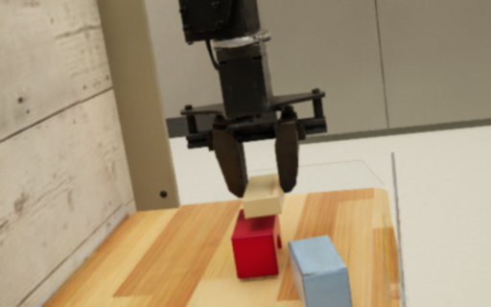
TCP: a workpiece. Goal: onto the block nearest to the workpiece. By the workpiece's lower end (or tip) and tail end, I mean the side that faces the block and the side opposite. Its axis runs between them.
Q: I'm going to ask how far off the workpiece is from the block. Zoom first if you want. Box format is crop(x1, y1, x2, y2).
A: crop(210, 160, 350, 300)
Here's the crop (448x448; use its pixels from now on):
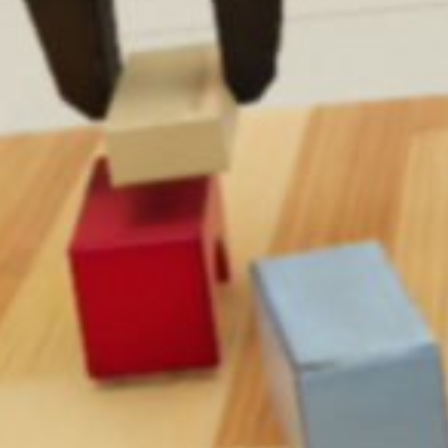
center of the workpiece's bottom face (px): (180, 136)
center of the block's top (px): (144, 192)
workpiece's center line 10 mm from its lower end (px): (173, 93)
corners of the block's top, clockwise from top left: (93, 155), (216, 141), (202, 233), (64, 248)
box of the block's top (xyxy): [64, 141, 216, 248]
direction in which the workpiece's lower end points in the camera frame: [0.16, 0.96, 0.23]
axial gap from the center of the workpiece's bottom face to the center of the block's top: 10.6 mm
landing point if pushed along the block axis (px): (187, 181)
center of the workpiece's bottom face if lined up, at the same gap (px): (137, 146)

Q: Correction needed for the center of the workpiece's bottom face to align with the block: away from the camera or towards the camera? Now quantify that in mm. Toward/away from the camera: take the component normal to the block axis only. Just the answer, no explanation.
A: towards, 2.9 mm

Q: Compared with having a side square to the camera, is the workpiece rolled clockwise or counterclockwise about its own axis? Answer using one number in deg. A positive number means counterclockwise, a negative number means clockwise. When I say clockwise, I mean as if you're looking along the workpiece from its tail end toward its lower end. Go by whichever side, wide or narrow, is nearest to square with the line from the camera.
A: -6.7

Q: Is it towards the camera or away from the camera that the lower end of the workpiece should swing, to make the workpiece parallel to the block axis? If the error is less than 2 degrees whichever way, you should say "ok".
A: ok

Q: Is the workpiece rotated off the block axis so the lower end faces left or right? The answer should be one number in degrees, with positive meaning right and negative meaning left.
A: 0.9
